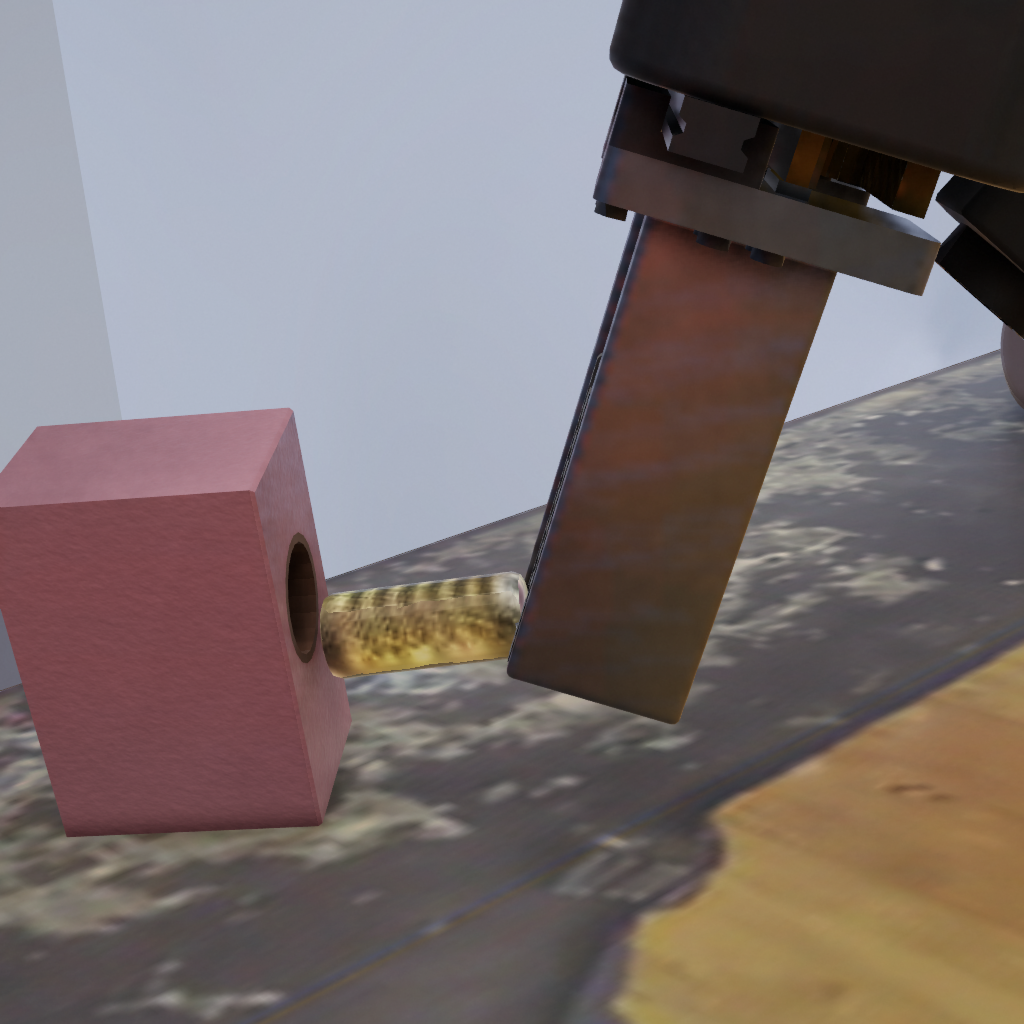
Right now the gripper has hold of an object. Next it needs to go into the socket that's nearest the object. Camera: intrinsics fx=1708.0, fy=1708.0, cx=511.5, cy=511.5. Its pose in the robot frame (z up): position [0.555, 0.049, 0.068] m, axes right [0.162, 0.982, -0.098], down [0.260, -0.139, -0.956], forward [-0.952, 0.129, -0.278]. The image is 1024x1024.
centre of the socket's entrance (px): (302, 597)
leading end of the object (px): (327, 637)
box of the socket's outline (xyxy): [288, 541, 316, 653]
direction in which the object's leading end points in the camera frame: [-0.98, 0.13, 0.12]
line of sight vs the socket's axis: 76°
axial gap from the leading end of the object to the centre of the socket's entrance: 0.27 cm
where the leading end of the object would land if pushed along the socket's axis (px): (309, 638)
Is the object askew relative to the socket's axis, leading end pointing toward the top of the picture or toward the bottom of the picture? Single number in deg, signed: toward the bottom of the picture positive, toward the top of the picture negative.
4
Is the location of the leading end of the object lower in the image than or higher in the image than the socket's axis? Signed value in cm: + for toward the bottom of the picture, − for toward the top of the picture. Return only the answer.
0.59
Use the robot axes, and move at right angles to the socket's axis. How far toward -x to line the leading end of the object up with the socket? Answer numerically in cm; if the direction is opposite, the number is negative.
-0.04
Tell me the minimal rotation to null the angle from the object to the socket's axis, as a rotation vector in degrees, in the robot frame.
[-3, 1, -1]
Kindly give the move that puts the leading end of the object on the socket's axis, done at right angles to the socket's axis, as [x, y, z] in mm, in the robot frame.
[0.4, -0.1, 6.4]
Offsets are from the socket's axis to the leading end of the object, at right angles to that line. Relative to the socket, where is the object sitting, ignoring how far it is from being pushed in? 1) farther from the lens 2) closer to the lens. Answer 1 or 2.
1
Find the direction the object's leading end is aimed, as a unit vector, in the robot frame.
[-0.24, -0.97, -0.06]
